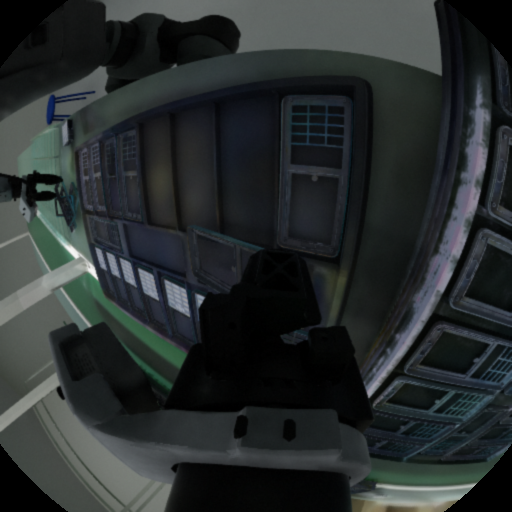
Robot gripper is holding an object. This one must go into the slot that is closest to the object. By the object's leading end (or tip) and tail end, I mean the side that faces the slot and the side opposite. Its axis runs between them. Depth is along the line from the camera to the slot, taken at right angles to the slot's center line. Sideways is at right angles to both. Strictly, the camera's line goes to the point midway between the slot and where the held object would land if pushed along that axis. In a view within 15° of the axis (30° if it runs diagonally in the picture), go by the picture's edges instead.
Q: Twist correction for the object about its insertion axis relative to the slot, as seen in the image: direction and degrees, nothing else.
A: clockwise 2°

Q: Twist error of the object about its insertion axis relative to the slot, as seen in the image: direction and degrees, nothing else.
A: counterclockwise 2°

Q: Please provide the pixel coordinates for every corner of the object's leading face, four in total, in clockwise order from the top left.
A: [192, 223], [307, 262], [299, 331], [198, 272]

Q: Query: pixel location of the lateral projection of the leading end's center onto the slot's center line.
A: [225, 293]

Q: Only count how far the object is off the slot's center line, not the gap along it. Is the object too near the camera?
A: Yes

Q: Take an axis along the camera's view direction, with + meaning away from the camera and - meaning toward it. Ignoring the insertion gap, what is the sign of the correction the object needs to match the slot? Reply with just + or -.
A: +

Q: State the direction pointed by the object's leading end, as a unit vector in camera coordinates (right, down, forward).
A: [0.70, -0.30, 0.65]

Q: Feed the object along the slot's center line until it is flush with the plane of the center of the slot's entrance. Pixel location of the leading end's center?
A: [256, 253]

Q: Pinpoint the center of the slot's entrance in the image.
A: [244, 275]

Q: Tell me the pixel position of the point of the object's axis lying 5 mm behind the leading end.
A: [231, 271]

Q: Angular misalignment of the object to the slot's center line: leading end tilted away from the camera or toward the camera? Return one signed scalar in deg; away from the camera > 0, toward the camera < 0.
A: -12

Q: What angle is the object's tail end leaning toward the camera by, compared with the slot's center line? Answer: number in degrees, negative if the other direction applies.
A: -12

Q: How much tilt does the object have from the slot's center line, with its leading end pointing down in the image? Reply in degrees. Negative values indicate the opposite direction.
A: 13

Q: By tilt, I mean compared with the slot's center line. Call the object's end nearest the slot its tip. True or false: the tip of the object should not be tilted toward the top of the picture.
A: False

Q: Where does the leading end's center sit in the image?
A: [236, 269]

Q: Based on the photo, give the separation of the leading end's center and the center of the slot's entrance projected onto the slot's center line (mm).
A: 37 mm
